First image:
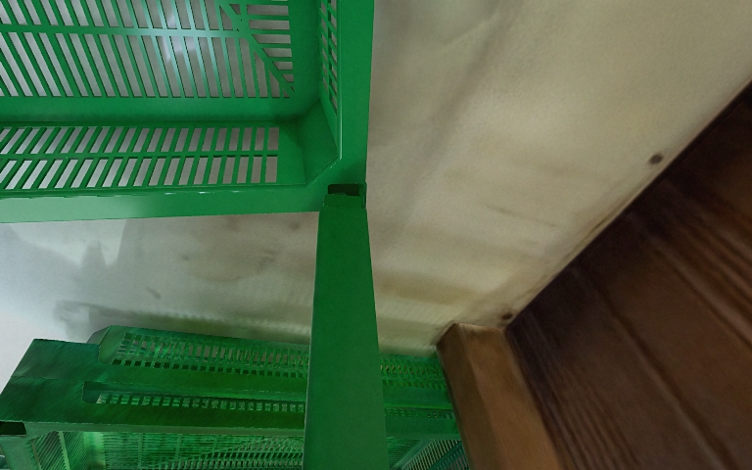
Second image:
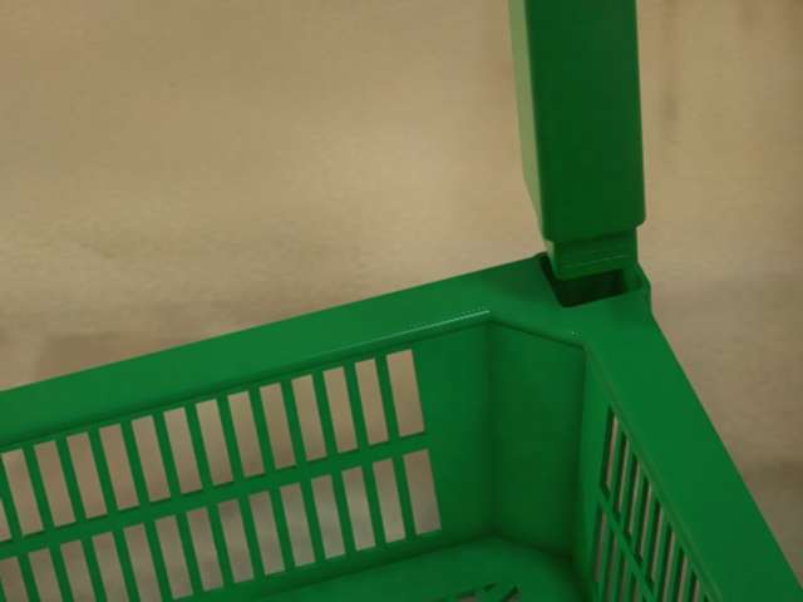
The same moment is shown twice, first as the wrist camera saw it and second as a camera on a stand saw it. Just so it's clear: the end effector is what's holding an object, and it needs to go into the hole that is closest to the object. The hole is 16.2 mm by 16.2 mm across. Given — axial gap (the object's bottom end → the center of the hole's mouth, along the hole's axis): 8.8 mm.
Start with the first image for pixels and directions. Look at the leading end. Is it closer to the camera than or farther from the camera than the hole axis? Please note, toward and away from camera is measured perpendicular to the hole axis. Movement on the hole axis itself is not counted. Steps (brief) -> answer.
The first image: leading end at (341, 209), hole at (345, 198)
The second image: leading end at (588, 245), hole at (590, 272)
Let g be the gap along the axis, d the offset away from the first image's camera, and s the offset to the right in the first image
s ≈ -2.7 mm
In the first image it looks 4.4 mm out along the axis: 0.59 g + 0.81 d + 0.01 s = 4.4
In the second image it looks 0.1 mm across the axis (right is positive): 0.93 d - 0.37 s = 0.1
Solving: g = 8.8 mm, d = -1.0 mm
So: closer

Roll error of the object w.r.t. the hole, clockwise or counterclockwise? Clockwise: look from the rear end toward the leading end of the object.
clockwise

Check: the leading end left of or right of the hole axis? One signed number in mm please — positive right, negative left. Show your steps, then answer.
Leading end at (341, 209), hole at (345, 198)
Gap along the axis ≈ 8.8 mm
Pushed straight in, it lands at (339, 197)
Its miss has a component of 5.9 px left
Scale that way ≈ 2.2 px/mm
Offset = 5.9 / 2.2 = 2.7 mm
So: -2.7

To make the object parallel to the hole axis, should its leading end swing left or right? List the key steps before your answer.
Leading end at (341, 209)
50 mm back along its center line: (341, 296)
If it were straight, that would be at (351, 297)
The difference has a component of 9.6 px left
At about 2.93 px/mm, that's 9.6 / 2.93 = 3.3 mm
Its rear end leans asin(3.3 / 50) = 4° that way, so its leading end points right
So: left

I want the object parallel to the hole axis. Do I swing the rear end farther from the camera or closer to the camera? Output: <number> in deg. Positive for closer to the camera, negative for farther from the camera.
-1

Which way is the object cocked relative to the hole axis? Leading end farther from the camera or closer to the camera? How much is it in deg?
farther, 1°

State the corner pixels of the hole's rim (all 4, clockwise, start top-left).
(327, 184), (364, 183), (362, 212), (328, 213)

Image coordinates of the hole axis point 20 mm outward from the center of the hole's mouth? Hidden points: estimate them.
(349, 226)

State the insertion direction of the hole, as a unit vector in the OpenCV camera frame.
[-0.14, -0.65, 0.74]

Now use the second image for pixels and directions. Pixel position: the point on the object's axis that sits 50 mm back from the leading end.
(574, 32)

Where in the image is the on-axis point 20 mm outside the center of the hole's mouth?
(583, 188)

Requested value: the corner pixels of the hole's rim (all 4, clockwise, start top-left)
(536, 257), (617, 237), (645, 287), (562, 309)

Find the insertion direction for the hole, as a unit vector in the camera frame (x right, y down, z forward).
[0.10, 0.76, 0.64]

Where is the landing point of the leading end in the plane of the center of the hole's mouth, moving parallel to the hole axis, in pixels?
(591, 282)

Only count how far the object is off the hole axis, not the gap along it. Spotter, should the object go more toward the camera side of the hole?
No
